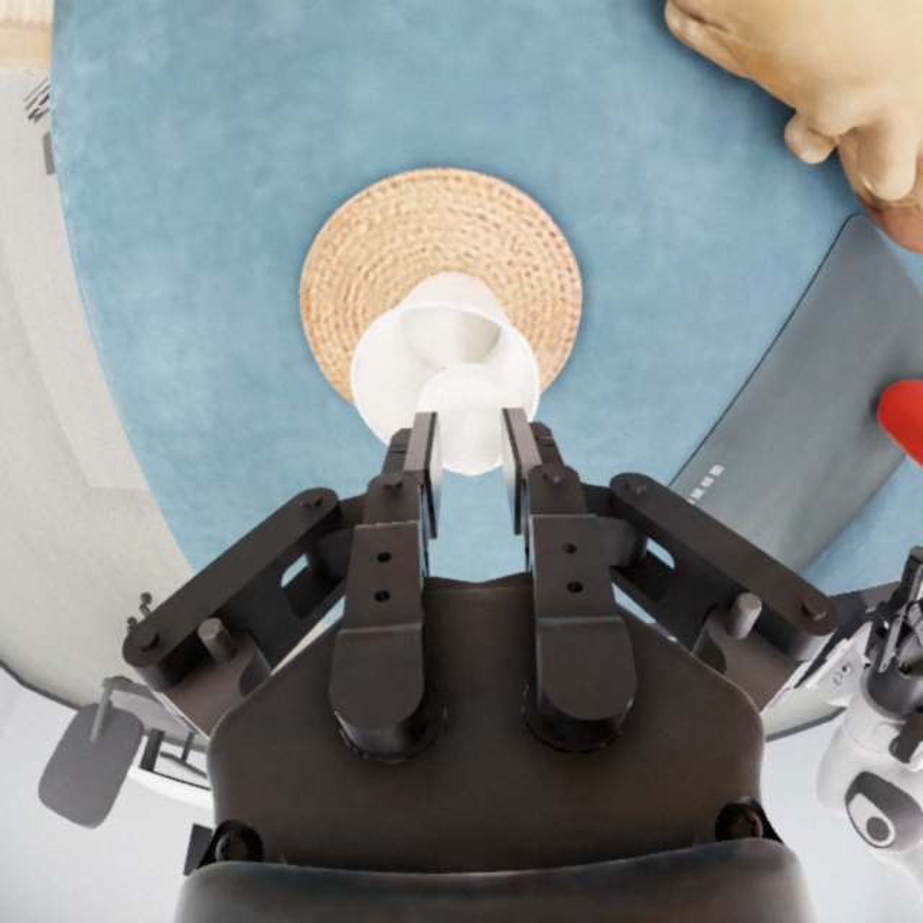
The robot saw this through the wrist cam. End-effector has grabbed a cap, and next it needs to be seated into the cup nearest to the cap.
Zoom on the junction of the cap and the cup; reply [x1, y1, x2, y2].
[260, 150, 650, 540]
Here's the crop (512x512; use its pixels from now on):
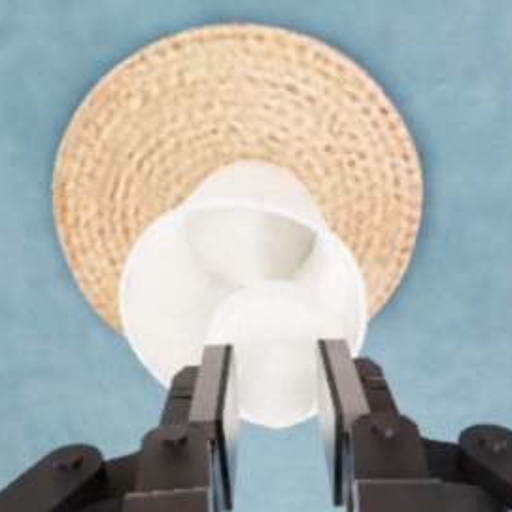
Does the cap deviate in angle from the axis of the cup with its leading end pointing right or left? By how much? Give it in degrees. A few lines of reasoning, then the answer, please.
Leading end at [275, 345]
30 mm back along its center line: [277, 398]
If it were straight, that would be at [276, 410]
The difference has a component of 0.7 px right
At about 4.2 px/mm, that's 0.7 / 4.2 = 0.2 mm
Its rear end leans asin(0.2 / 30) = 0° that way
=> 0°
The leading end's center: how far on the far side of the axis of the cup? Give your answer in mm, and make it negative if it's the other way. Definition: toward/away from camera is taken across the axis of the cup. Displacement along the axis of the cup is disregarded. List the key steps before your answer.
Leading end at [275, 345], cup at [241, 318]
Gap along the axis ≈ 8.5 mm
Pushed straight in, it lands at [274, 330]
Its miss has a component of 11.0 px away from the camera
Scale that way ≈ 3.01 px/mm
Offset = 11.0 / 3.01 = 3.7 mm
=> 3.7
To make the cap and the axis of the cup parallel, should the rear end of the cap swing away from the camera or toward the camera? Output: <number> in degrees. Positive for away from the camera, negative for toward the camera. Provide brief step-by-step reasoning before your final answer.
If it were straight, the cap would be seen about 31° from end-on
It's seen about 24° from end-on
Its rear end leans 31 - 24 = 7° toward the camera, so its leading end points away from the camera
=> 7
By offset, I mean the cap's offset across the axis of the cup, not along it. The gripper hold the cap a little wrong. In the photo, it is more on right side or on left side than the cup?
Right side
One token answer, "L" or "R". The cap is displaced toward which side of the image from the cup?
R
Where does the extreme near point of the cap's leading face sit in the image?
[277, 279]
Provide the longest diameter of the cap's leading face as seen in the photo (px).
137 px
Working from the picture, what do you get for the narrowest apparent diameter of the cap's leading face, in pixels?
125 px
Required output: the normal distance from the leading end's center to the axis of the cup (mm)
10.5 mm
